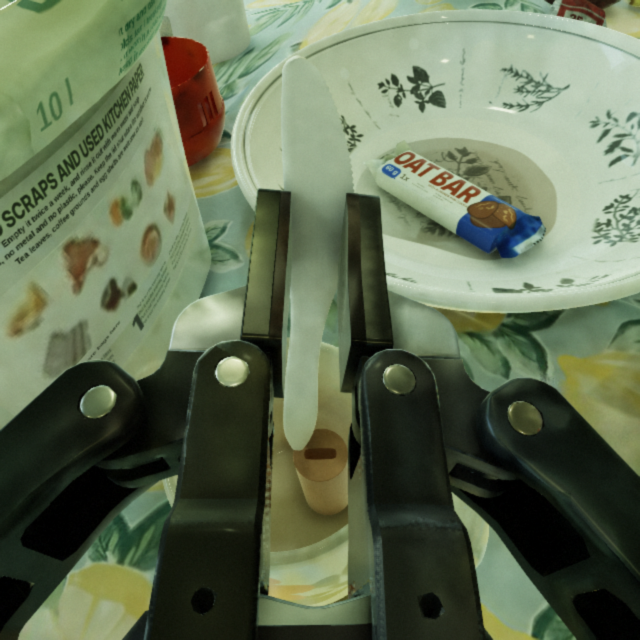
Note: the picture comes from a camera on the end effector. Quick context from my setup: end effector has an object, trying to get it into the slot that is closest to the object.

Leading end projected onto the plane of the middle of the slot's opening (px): [298, 453]
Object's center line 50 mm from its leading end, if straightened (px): [280, 389]
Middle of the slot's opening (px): [320, 453]
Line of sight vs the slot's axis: 23 degrees
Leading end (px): [297, 448]
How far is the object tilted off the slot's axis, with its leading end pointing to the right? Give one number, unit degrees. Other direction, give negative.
-8
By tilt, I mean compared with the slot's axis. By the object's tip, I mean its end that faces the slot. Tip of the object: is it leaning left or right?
Left.
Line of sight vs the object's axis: 23 degrees
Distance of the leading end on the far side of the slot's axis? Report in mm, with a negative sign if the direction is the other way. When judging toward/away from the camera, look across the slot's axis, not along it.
+2.9
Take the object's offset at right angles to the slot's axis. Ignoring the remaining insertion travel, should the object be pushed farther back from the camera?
No.
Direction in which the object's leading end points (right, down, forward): [-0.06, 0.61, 0.79]
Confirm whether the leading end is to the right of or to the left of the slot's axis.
Left
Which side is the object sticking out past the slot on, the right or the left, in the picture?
left
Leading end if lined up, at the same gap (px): [319, 449]
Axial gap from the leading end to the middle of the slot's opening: 4.4 mm
